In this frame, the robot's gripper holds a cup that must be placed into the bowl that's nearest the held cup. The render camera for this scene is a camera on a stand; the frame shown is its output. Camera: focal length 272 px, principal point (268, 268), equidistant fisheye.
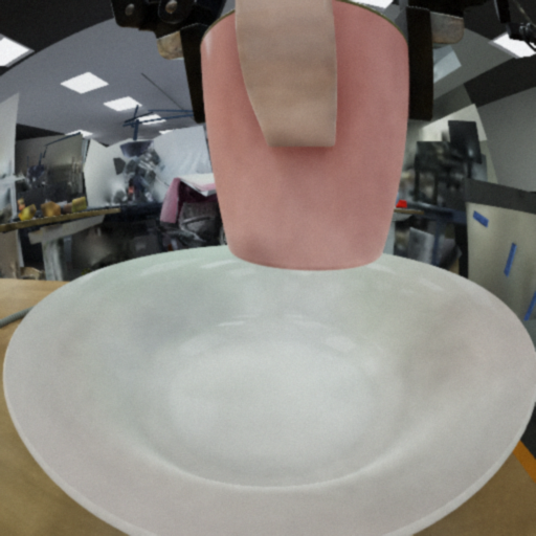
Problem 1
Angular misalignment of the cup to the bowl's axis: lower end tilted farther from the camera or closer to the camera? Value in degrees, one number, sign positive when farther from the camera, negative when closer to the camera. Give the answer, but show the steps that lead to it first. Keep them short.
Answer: If it were straight, the cup would be seen about 80° from end-on
It's seen about 77° from end-on
Its tail end leans 80 - 77 = 3° closer to the camera, so its lower end points farther from the camera
=> 3
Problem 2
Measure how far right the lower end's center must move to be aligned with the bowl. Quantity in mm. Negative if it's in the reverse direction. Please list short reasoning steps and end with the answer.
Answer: Lower end at (305, 249), bowl at (270, 282)
Gap along the axis ≈ 10.8 mm
Pushed straight in, it lands at (304, 281)
Its miss has a component of 33.8 px right
Scale that way ≈ 3.01 px/mm
Offset = 33.8 / 3.01 = 11.2 mm
=> -11.2
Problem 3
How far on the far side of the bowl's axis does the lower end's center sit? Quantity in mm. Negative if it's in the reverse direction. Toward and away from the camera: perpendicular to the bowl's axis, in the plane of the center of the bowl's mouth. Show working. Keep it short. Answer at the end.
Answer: Lower end at (305, 249), bowl at (270, 282)
Gap along the axis ≈ 10.8 mm
Pushed straight in, it lands at (304, 281)
Its miss has a component of 1.3 px farther from the camera
Scale that way ≈ 0.88 px/mm
Offset = 1.3 / 0.88 = 1.5 mm
=> 1.5
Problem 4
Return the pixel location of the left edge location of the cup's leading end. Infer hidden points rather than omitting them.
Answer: (230, 248)
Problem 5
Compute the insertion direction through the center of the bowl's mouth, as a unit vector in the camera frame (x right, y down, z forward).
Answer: [0.00, 0.97, 0.25]
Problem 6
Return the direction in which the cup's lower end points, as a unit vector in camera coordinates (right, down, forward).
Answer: [0.01, 0.95, 0.30]
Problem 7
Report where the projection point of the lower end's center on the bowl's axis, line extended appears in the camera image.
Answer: (270, 249)
